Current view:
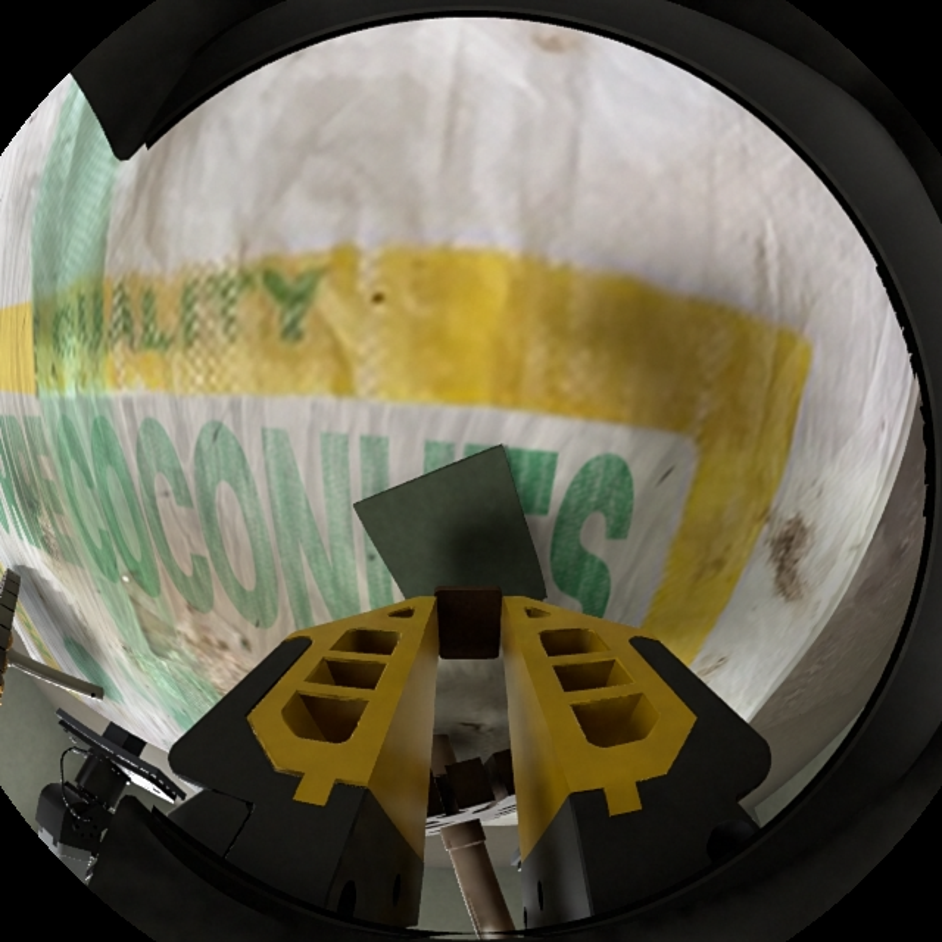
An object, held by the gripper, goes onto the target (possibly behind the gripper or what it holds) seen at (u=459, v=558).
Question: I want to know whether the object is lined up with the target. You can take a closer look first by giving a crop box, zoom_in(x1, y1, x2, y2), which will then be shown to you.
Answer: zoom_in(240, 410, 670, 840)
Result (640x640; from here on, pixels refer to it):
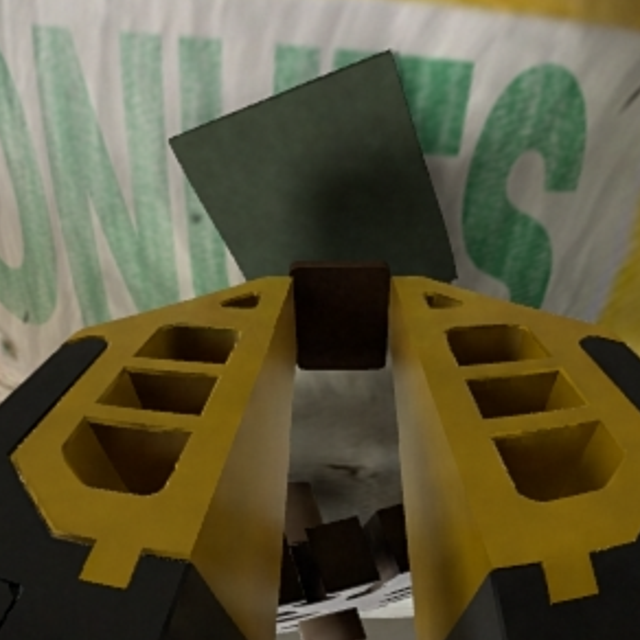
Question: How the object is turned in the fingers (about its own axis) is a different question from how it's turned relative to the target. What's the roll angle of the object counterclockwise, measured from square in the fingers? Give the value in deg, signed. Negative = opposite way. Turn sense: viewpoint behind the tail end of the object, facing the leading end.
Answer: 0
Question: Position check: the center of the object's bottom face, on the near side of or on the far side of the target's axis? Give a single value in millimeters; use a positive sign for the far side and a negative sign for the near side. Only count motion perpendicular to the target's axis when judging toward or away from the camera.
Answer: 2
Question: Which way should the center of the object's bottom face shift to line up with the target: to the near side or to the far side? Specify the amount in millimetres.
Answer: 2 mm to the near side
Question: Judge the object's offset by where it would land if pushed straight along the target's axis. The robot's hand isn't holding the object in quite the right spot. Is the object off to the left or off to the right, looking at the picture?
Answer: It's off to the right.
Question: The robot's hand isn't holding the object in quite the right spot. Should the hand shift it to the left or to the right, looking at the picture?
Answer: It should shift it to the left.
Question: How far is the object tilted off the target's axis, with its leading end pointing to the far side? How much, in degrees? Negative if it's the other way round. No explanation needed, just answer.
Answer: 3
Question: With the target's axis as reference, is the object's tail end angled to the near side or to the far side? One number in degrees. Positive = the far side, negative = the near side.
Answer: -3
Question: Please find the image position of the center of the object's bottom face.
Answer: [340, 315]
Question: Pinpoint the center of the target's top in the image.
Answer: [326, 220]
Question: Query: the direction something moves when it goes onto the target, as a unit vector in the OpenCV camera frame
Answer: [0.00, -0.38, 0.93]
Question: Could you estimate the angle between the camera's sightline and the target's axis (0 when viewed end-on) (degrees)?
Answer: 35
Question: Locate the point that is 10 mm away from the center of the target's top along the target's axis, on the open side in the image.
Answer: [325, 250]
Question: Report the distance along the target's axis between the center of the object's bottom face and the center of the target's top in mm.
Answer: 26 mm
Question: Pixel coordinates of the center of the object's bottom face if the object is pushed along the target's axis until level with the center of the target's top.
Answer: [341, 228]
